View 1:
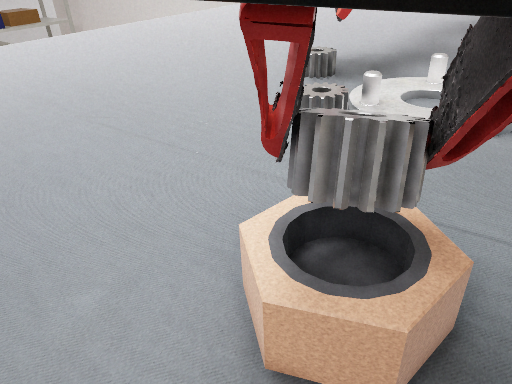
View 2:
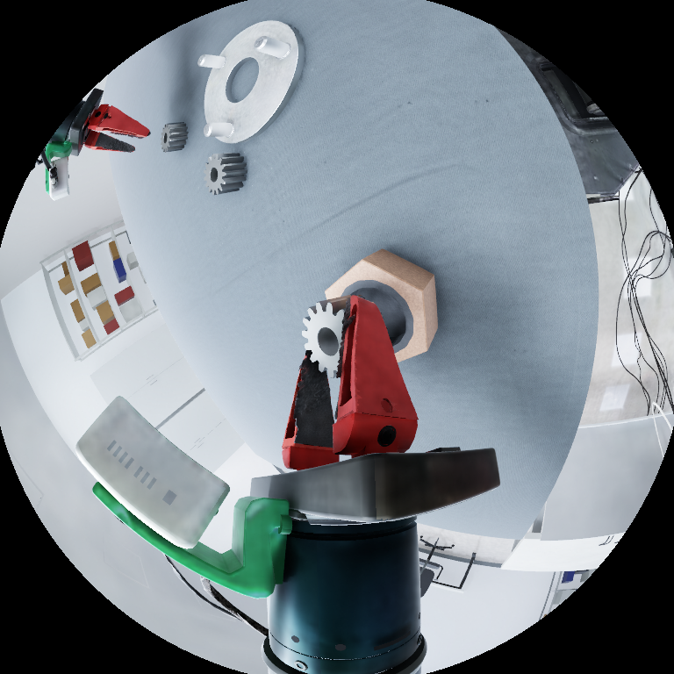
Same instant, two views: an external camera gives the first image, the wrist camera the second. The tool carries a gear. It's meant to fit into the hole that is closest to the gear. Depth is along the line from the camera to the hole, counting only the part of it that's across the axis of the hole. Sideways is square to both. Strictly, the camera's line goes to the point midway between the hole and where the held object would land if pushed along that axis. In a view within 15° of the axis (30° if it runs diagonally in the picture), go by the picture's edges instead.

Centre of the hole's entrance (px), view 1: (346, 240)
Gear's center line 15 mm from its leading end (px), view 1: (357, 147)
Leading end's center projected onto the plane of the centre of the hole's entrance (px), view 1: (346, 235)
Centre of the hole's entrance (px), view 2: (373, 319)
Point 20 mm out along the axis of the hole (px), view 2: (359, 335)
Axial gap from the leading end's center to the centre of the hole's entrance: 17.8 mm
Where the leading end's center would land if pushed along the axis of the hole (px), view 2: (370, 316)
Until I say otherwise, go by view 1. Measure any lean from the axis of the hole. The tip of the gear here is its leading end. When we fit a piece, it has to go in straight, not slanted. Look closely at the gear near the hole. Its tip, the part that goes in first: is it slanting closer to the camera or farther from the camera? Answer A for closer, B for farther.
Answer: A
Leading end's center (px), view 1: (350, 192)
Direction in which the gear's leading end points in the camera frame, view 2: [0.67, -0.26, 0.69]
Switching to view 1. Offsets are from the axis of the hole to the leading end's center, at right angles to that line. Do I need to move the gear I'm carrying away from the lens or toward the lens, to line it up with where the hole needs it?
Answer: I need to move it toward the lens.
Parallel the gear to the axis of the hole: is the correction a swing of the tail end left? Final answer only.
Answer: Yes
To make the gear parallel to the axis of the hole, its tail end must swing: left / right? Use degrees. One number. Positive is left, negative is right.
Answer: 2
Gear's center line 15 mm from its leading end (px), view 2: (341, 336)
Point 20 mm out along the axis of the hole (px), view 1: (351, 191)
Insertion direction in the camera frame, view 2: [0.54, -0.50, 0.68]
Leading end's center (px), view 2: (357, 329)
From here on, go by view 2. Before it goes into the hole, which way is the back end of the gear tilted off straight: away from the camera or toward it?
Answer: The back end is tilted 4° toward the camera.
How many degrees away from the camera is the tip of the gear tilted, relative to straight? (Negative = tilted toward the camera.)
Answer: 4°
